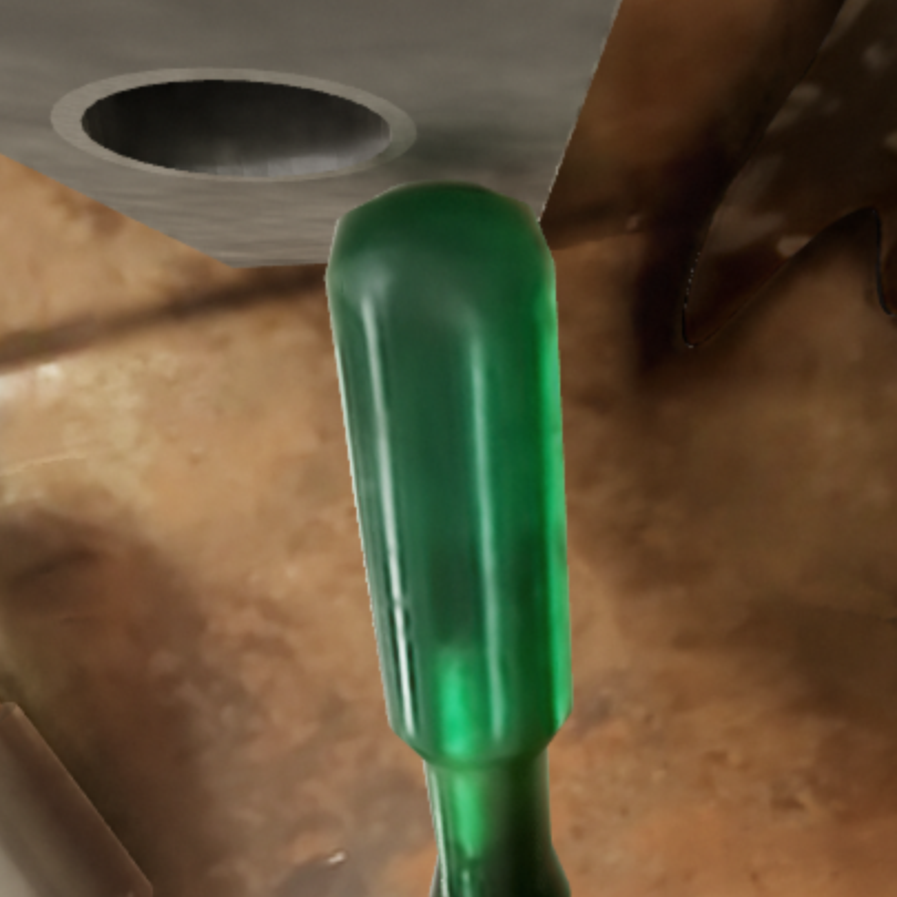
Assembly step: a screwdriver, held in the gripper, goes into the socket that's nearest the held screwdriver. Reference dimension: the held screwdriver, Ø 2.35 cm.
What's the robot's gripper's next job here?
Move the screwdriver 17.0 mm left and 4.8 mm to the near side. Then slide it straight in.
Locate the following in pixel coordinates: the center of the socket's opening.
(245, 136)
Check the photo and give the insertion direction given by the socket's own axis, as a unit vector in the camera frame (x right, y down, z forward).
[-0.05, -0.95, -0.30]
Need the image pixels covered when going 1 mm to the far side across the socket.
3.9
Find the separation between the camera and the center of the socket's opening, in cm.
8.4 cm
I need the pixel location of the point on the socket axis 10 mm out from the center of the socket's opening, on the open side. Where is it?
(261, 259)
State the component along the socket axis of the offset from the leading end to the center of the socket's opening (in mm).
3.1
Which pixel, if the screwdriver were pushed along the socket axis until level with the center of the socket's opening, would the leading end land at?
(430, 151)
